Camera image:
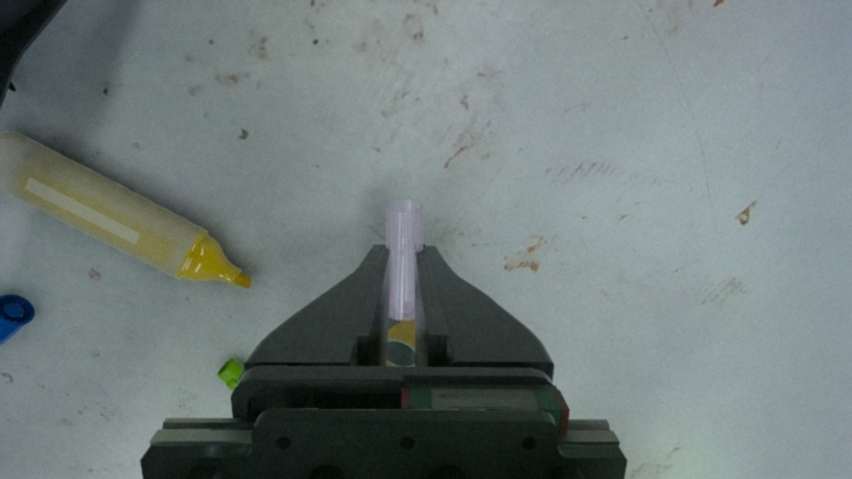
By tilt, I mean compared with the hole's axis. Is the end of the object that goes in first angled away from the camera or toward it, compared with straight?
away

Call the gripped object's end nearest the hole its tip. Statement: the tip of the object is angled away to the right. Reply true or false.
true

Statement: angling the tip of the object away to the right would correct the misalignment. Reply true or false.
false

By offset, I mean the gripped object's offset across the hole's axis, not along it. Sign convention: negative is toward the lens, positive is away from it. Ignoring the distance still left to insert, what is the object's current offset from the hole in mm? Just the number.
-2.6

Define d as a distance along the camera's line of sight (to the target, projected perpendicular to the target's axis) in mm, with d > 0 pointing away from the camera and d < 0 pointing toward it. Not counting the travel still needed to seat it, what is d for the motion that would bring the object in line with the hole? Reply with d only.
2.6

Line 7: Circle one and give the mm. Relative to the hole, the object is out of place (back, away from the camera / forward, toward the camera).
Forward, toward the camera, 2.6 mm

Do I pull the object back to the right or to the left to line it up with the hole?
right

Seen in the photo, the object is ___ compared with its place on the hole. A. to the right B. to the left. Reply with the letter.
B

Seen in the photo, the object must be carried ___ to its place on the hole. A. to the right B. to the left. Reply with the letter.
A
